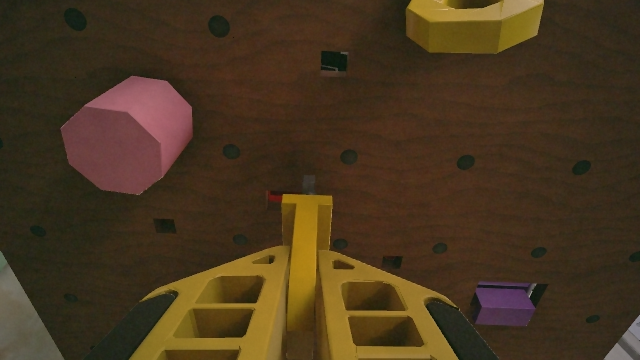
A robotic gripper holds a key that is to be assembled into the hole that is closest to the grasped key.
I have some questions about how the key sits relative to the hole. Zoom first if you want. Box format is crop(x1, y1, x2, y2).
crop(130, 60, 430, 360)
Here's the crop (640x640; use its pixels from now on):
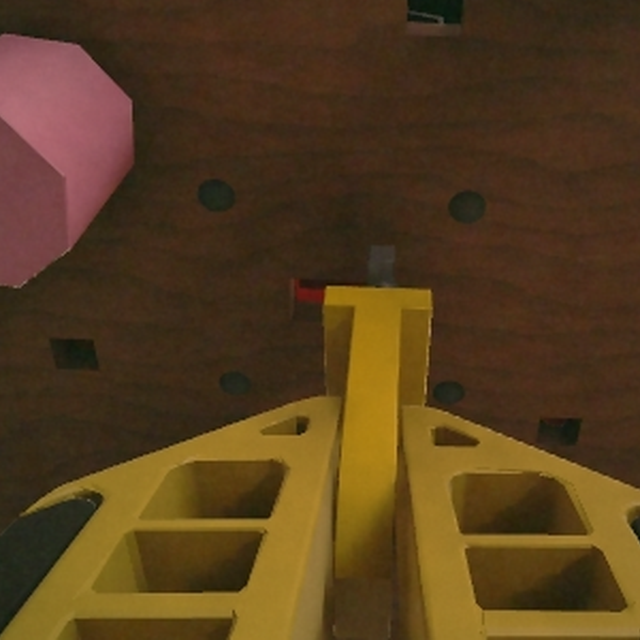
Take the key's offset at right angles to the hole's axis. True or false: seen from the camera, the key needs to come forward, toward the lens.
False
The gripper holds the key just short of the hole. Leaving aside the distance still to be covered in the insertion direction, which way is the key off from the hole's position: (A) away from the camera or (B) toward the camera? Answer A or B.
B
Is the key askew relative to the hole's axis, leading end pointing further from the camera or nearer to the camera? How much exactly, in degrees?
3.8° nearer
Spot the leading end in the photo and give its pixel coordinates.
(381, 285)
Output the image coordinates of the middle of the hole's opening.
(342, 302)
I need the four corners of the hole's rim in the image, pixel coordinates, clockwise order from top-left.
(288, 278), (395, 283), (393, 324), (290, 319)
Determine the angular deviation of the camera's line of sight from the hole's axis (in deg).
37.0
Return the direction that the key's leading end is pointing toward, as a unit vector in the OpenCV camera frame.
[0.01, -0.60, 0.80]
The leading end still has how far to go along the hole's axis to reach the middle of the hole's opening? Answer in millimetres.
9 mm
